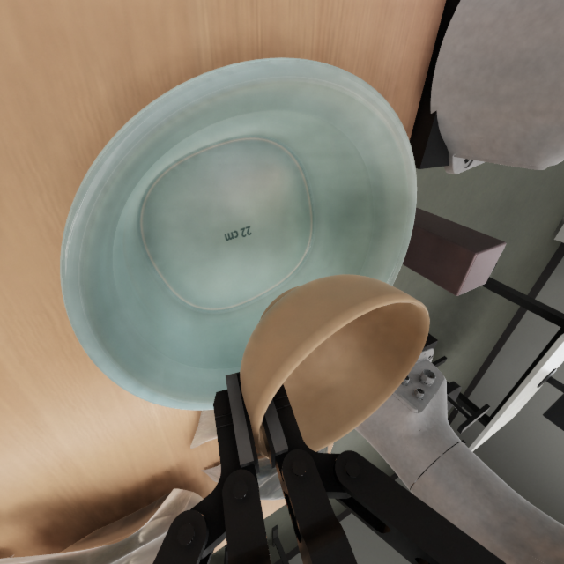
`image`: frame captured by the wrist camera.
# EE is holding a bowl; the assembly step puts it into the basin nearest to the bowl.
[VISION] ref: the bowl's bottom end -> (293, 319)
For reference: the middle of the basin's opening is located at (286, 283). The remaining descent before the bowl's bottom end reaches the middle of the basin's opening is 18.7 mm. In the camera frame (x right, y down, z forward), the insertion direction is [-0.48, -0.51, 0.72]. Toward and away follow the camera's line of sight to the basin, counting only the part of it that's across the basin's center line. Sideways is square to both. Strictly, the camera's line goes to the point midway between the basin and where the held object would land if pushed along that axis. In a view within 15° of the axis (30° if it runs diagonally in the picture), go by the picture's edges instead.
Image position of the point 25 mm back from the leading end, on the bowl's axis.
(317, 347)

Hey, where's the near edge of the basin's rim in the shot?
(154, 127)

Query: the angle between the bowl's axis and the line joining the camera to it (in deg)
52

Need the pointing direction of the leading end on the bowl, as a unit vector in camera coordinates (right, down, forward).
[-0.49, -0.51, 0.70]

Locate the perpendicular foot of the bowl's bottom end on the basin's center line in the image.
(302, 300)

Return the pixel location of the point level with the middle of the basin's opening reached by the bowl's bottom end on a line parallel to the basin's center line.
(279, 301)

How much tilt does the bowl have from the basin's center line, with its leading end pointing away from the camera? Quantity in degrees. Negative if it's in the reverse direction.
-1

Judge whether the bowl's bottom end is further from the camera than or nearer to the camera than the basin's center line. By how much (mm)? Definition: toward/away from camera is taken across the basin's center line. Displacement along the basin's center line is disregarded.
8 mm further

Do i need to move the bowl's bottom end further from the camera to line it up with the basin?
no
